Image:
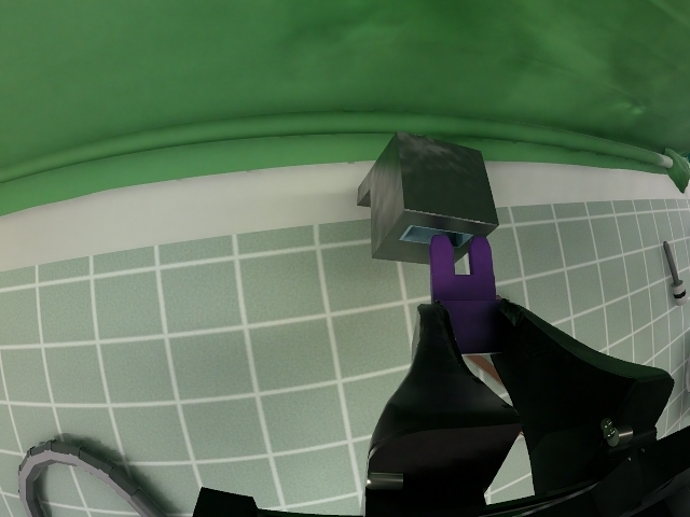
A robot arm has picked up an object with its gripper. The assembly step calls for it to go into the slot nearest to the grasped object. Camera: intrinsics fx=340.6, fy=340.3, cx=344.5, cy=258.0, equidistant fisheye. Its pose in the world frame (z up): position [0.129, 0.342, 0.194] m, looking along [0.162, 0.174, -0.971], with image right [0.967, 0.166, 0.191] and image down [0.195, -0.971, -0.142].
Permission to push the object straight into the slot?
No. Tilt the object's rear end 2 deg to the right and 5 deg toward the viewer, pivoting on its leading end. Twist it 12 deg clockwise, as seen from its rear end. Shift the object 9 mm to the left and 2 mm away from the viewer. Then guide it straight in.
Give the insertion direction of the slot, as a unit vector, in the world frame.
[-0.09, 0.96, -0.27]
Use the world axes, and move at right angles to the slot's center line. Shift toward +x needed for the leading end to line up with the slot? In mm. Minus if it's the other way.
-7
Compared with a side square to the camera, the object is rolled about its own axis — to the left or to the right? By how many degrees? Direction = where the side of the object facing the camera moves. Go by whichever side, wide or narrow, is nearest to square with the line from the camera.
19 deg right
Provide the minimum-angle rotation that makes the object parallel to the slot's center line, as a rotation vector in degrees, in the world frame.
[-5, -1, -1]
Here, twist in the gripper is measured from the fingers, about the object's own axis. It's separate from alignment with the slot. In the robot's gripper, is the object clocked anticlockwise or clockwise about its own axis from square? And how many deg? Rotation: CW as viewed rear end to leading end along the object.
2 deg anticlockwise
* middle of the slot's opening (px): [436, 237]
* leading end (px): [459, 236]
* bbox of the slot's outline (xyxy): [402, 226, 470, 247]
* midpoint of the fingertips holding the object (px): [466, 317]
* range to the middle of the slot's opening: 14.3 cm
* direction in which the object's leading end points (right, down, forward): [0.03, -0.94, 0.33]
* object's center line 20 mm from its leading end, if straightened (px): [465, 283]
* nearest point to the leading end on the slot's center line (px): [437, 242]
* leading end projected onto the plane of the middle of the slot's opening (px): [458, 232]
